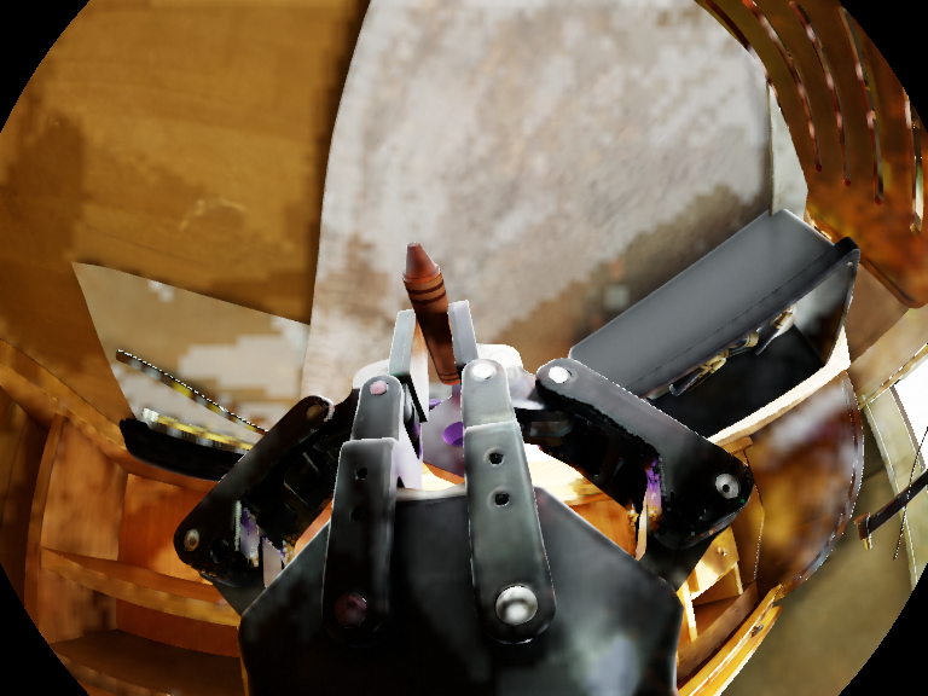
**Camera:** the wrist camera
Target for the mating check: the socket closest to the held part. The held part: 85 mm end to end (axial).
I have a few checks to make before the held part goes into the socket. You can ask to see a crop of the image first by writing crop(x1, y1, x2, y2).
crop(320, 260, 520, 460)
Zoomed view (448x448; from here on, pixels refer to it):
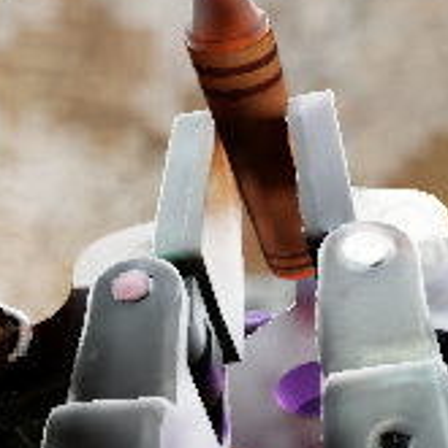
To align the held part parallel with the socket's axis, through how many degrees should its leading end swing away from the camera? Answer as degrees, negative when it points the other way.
-3.7
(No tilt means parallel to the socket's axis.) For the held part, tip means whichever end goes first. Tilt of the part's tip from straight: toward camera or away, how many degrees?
Away, 3.7°
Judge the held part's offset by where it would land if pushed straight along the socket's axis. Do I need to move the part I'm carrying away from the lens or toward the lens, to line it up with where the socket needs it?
I need to move it toward the lens.
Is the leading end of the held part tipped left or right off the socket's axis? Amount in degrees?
left, 0.2 degrees
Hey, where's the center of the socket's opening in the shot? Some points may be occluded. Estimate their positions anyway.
x=318, y=387
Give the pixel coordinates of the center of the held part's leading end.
x=298, y=266
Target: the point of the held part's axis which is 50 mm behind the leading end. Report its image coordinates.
x=256, y=126
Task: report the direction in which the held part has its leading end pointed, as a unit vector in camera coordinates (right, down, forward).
[0.11, 0.53, 0.84]
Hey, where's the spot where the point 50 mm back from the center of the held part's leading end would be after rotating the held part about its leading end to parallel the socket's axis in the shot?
x=250, y=112
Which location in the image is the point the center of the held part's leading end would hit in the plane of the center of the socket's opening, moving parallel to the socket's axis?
x=302, y=278
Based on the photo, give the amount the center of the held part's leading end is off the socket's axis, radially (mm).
26.2 mm
